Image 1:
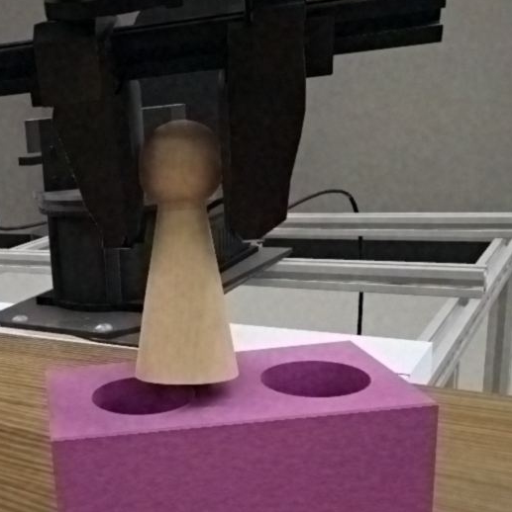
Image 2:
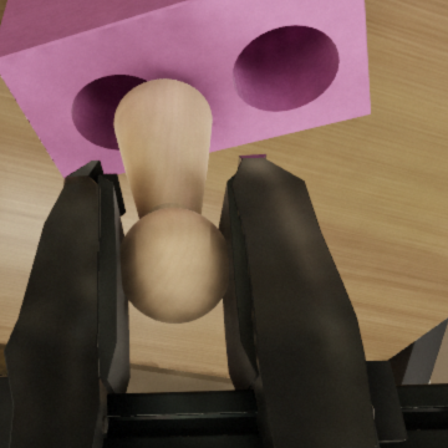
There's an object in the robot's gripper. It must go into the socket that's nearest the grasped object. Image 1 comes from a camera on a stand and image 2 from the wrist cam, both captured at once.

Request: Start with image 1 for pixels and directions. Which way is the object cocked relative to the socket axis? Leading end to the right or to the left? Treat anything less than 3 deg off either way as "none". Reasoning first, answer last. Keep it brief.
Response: Leading end at (186, 375)
50 mm back along its center line: (180, 165)
If it were straight, that would be at (176, 165)
The difference has a component of 5.2 px to the right
At about 4.5 px/mm, that's 5.2 / 4.5 = 1.2 mm
Its tail end leans asin(1.2 / 50) = 1° that way, so its leading end points to the left
Final answer: none

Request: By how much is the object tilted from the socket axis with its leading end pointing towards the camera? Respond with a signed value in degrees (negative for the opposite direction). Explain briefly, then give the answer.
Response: If it were straight, the object would be seen about 69° from end-on
It's seen about 80° from end-on
Its tail end leans 80 - 69 = 11° further from the camera, so its leading end points nearer to the camera
Final answer: 11

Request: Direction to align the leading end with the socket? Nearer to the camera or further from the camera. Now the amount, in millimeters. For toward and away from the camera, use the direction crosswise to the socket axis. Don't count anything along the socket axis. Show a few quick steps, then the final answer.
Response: Image 1: leading end at (186, 375), socket at (142, 394)
Image 2: leading end at (162, 122), socket at (120, 114)
Let g be the gap along the axis, d the offset away from image 1's camera, and s the offset to the right in image 1
s ≈ 10.7 mm
In image 1 it looks 4.0 mm out along the axis: 0.93 g + 0.37 d - 0.01 s = 4.0
In image 2 it looks 1.8 mm out along the axis: 0.65 g - 0.75 d - 0.15 s = 1.8
Solving: g = 4.6 mm, d = -0.5 mm
Final answer: further, 0.5 mm

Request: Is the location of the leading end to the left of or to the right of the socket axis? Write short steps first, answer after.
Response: Leading end at (186, 375), socket at (142, 394)
Gap along the axis ≈ 4.7 mm
Pushed straight in, it lands at (186, 393)
Its miss has a component of 44.3 px to the right
Scale that way ≈ 4.15 px/mm
Offset = 44.3 / 4.15 = 10.7 mm
Final answer: right
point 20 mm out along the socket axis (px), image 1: (137, 317)
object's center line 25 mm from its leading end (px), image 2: (167, 182)
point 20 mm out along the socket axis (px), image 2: (119, 170)
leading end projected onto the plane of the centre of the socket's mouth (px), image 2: (162, 110)
